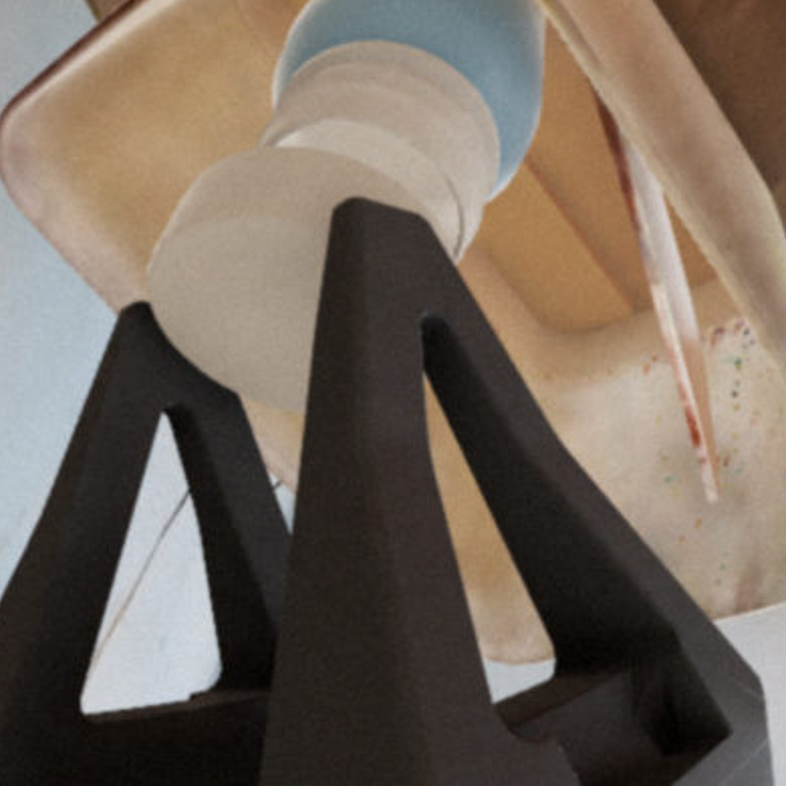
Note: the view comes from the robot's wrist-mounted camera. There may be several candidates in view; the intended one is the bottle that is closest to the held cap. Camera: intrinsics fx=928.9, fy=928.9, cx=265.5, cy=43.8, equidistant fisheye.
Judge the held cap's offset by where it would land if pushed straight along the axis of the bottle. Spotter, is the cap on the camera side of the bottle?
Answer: No
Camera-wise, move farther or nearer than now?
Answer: Nearer
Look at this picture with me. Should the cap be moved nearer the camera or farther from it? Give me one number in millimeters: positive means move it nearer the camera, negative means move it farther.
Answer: +3 mm
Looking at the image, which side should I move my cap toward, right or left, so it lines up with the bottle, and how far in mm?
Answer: Right, 3 mm
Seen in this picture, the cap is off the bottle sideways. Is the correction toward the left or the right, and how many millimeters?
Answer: Toward the right, 3 mm
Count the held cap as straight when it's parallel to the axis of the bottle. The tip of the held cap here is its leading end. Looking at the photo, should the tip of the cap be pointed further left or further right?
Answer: It should be pointed further right.
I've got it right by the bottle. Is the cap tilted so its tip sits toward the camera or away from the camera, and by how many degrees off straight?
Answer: Tip toward the camera, 6°
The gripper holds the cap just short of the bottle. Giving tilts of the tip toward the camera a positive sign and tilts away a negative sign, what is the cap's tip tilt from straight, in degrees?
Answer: +6°
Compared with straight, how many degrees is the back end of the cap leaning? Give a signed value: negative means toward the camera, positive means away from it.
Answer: +6°
